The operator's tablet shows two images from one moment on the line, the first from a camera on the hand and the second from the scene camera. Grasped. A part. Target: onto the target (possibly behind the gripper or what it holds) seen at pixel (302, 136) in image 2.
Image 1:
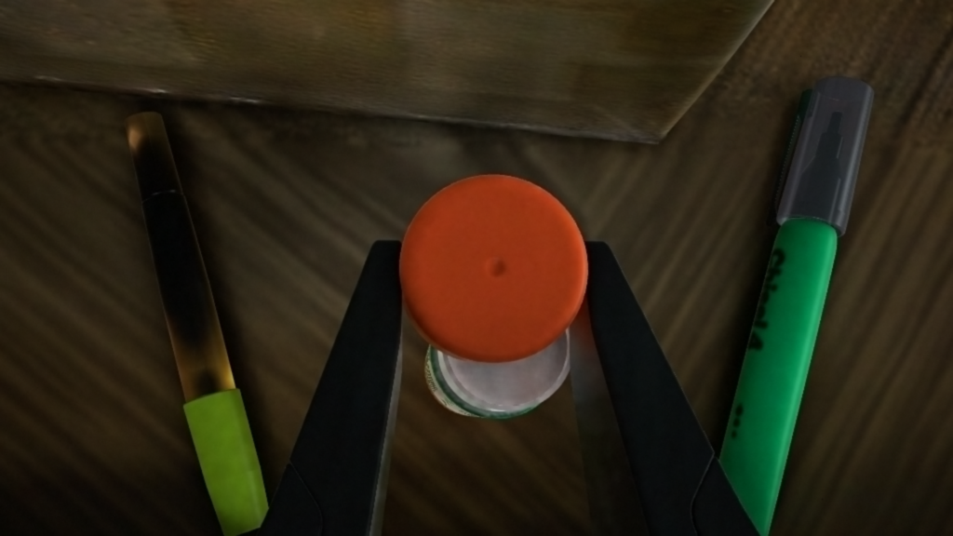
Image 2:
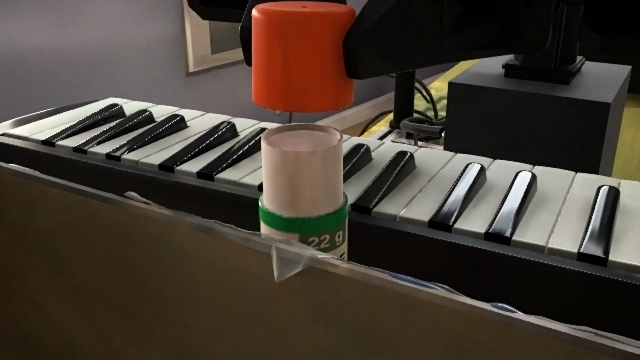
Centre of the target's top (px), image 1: (508, 343)
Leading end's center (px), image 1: (481, 280)
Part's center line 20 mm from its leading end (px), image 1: (493, 269)
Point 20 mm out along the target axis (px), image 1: (522, 334)
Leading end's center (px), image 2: (303, 99)
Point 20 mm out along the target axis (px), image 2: (300, 65)
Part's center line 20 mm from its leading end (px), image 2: (304, 20)
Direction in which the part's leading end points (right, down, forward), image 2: [-0.02, 0.94, 0.35]
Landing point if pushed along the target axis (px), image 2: (304, 149)
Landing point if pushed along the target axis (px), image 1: (475, 291)

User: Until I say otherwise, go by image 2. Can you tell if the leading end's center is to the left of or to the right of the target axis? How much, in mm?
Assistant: Right, 0.5 mm

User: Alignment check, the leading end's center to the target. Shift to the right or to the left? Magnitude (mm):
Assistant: Left, 0.5 mm

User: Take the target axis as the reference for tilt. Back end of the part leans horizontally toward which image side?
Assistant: Right

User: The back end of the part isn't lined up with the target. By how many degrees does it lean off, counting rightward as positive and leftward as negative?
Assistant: +1.7°

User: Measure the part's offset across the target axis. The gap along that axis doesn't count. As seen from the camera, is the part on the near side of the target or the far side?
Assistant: near

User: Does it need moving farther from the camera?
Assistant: Yes.

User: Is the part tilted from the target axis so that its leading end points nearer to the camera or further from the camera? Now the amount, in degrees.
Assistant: Nearer, 3.0°

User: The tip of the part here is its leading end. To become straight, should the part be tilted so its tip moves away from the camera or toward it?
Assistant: It should be tilted so its tip moves away from the camera.
